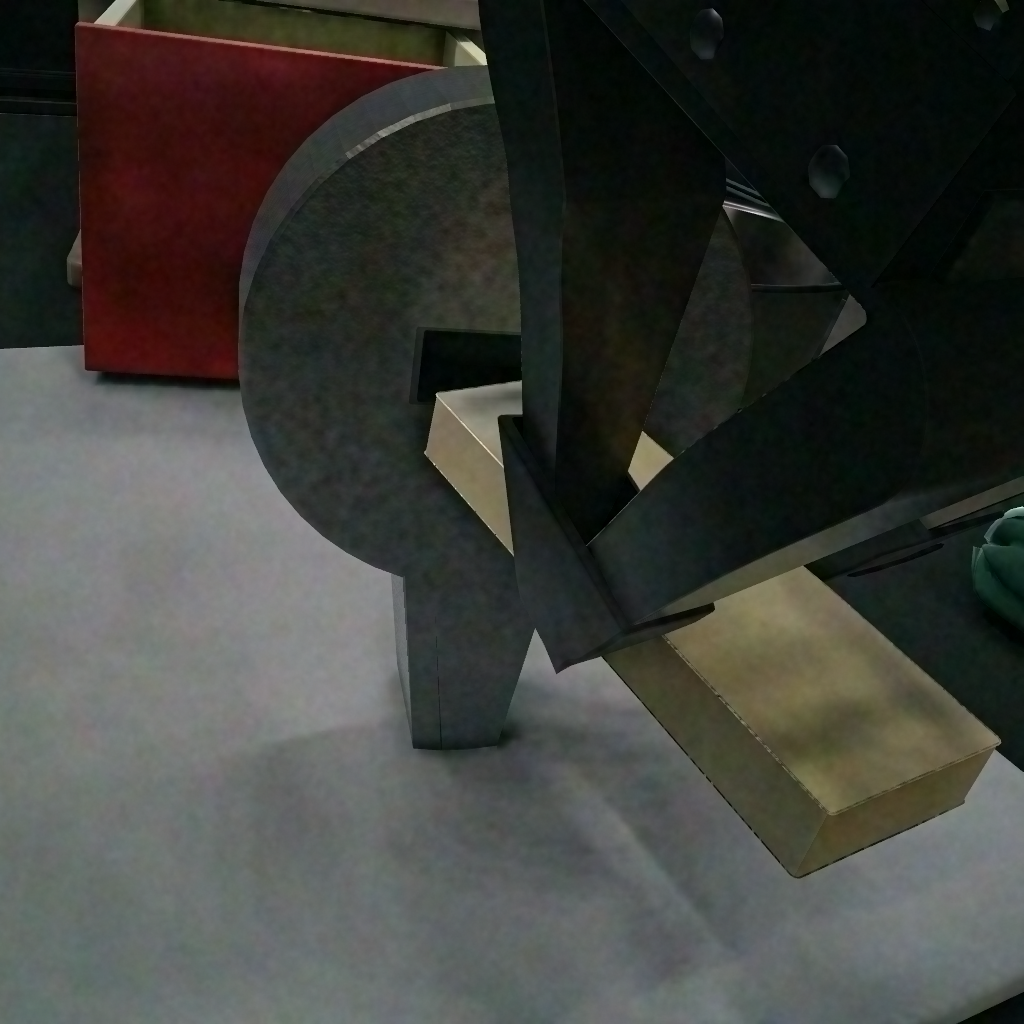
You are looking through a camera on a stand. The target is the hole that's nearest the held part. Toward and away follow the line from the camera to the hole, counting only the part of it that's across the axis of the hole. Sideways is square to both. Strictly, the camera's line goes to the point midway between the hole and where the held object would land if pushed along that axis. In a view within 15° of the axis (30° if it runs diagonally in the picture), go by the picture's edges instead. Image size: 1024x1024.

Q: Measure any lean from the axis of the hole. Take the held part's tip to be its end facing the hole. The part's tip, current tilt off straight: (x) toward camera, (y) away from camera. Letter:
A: x
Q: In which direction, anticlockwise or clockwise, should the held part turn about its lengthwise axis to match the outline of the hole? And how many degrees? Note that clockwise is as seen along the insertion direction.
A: Anticlockwise, 1.2°
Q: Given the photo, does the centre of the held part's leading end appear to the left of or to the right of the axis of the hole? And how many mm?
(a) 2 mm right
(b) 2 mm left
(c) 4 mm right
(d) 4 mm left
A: d
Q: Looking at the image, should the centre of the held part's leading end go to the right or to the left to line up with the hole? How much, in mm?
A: Right, 4 mm
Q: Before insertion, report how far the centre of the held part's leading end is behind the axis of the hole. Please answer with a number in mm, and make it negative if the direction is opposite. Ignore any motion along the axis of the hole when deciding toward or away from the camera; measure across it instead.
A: 3
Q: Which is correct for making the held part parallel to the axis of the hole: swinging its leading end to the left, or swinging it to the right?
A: Right
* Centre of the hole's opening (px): [507, 370]
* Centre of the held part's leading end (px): [499, 410]
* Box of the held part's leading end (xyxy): [421, 371, 574, 451]
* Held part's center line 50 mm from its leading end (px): [722, 631]
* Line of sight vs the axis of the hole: 25.5°
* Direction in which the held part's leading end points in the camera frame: [-0.53, -0.57, 0.62]
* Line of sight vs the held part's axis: 47.5°
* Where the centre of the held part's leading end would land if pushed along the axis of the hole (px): [493, 396]
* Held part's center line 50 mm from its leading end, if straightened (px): [588, 603]
